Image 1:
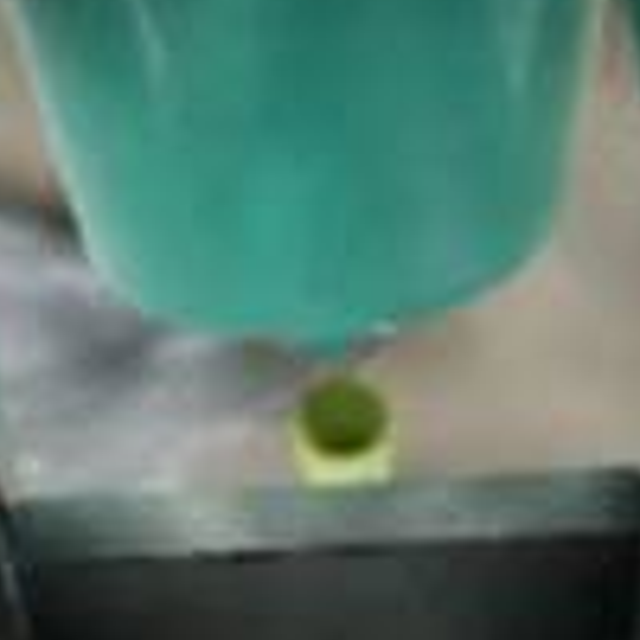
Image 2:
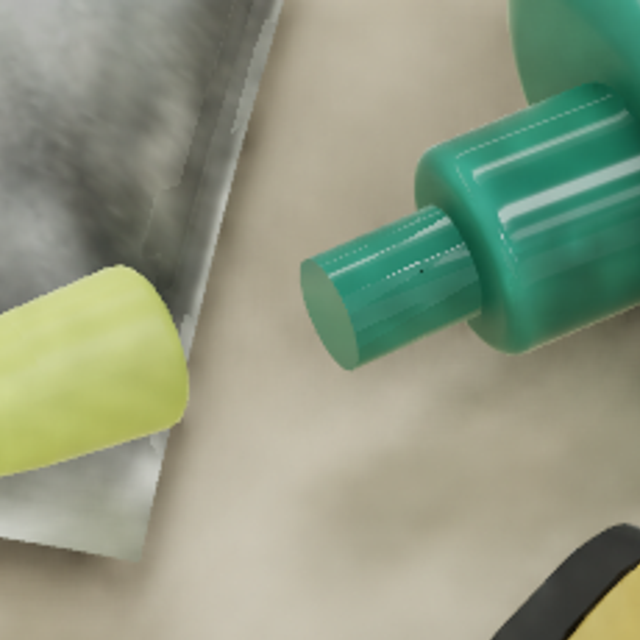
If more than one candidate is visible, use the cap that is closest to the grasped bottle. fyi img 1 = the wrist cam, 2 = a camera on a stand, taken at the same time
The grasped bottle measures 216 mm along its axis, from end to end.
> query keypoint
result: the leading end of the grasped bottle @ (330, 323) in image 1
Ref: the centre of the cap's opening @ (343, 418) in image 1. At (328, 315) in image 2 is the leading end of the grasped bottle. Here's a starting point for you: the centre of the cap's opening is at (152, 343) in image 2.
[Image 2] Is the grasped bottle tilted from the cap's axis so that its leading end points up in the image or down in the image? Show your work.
Leading end at (328, 315)
10 mm back along its center line: (450, 262)
If it were straight, that would be at (449, 270)
The difference has a component of 7.8 px up in the image
At about 14.0 px/mm, that's 7.8 / 14.0 = 0.6 mm
Its rear end leans asin(0.6 / 10) = 3° that way, so its leading end points down in the image
Answer: down

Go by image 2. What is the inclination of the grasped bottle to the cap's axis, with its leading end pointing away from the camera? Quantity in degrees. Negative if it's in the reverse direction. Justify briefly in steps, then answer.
Leading end at (328, 315)
10 mm back along its center line: (450, 262)
If it were straight, that would be at (449, 270)
The difference has a component of 5.2 px towards the camera
At about 5.74 px/mm, that's 5.2 / 5.74 = 0.9 mm
Its rear end leans asin(0.9 / 10) = 5° that way, so its leading end points away from the camera
Answer: 5

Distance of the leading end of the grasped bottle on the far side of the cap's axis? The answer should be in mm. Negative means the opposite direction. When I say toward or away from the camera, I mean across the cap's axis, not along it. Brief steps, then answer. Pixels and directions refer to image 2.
Image 2: leading end at (328, 315), cap at (152, 343)
Image 1: leading end at (330, 323), cap at (343, 418)
Let g be the gap along the axis, d the offset away from image 2's camera, and s the offset downward in image 2
s ≈ 2.4 mm
In image 2 it looks 12.4 mm out along the axis: 0.93 g - 0.36 d = 12.4
In image 1 it looks 10.5 mm out along the axis: 0.47 g + 0.68 d + 0.56 s = 10.5
Solving: g = 14.6 mm, d = 3.4 mm
Answer: 3.4
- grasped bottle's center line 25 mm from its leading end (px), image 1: (322, 215)
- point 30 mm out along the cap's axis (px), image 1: (328, 280)
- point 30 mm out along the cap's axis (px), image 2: (520, 209)
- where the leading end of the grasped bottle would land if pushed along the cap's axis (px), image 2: (147, 381)
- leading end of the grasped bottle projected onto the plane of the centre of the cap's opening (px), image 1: (337, 387)
